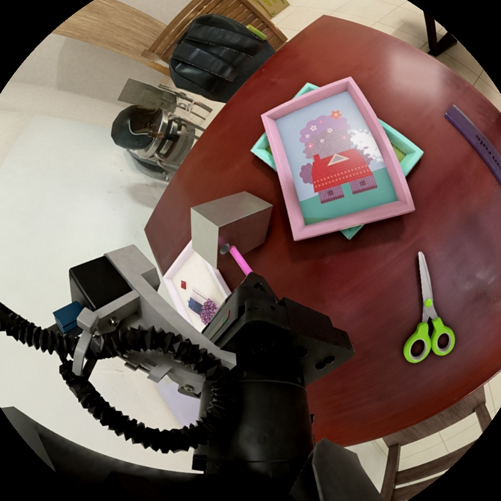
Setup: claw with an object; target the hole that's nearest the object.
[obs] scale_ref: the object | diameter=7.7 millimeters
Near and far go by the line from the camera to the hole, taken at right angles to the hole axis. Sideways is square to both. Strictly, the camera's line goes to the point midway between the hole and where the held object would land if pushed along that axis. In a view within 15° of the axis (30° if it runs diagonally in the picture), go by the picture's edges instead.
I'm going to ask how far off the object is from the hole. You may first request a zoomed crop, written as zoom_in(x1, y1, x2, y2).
zoom_in(190, 200, 290, 300)
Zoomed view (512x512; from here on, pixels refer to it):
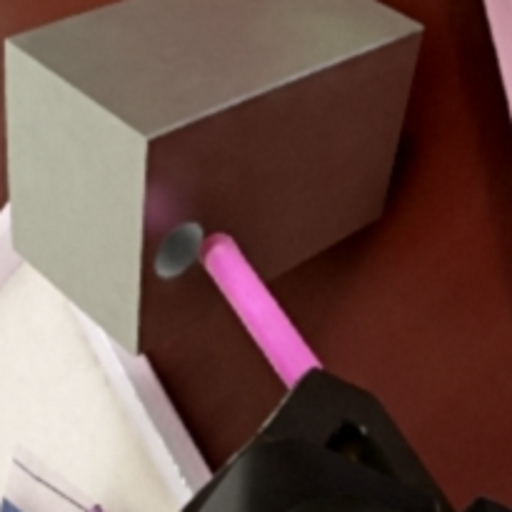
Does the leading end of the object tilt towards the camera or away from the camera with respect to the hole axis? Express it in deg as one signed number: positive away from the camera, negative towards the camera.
6
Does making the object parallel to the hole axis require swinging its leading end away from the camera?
No
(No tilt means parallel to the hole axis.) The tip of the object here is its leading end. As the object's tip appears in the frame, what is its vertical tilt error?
Tip tilted up
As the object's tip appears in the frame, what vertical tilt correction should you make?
Tip tilted down
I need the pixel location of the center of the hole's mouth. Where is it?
[179, 250]
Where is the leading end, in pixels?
[212, 244]
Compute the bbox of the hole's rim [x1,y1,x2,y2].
[155, 223, 202, 277]
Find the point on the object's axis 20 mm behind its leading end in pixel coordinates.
[260, 313]
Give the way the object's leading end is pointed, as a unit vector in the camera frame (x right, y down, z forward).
[-0.51, -0.66, 0.55]
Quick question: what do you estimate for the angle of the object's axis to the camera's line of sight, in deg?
53
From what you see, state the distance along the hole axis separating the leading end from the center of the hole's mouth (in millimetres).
6.6
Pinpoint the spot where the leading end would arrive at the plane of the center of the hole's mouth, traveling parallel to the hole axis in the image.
[191, 228]
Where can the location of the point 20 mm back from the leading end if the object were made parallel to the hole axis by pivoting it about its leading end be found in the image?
[282, 296]
